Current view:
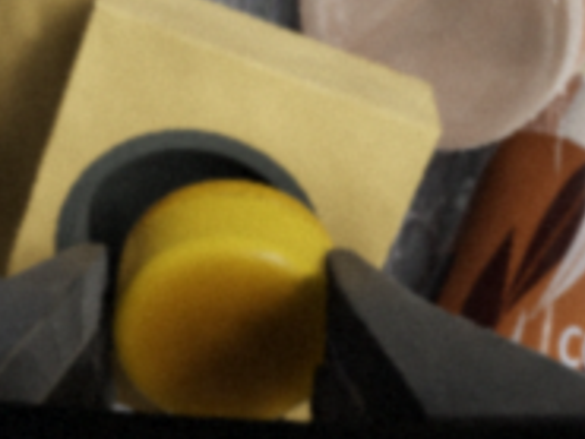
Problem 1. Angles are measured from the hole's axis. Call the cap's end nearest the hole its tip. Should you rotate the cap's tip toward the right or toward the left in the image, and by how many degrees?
Toward the right, 6°

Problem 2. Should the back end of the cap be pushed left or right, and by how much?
Left, 6°

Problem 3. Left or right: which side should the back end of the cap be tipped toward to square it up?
Left

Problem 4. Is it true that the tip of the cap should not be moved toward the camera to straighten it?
Yes

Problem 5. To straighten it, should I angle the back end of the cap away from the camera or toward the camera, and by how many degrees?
Toward the camera, 6 degrees

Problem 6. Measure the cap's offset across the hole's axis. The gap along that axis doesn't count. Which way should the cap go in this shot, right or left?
It should go left.

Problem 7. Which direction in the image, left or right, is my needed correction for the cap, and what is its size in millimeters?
Left, 6.1 mm

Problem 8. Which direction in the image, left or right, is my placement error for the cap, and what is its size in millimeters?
Right, 6.1 mm
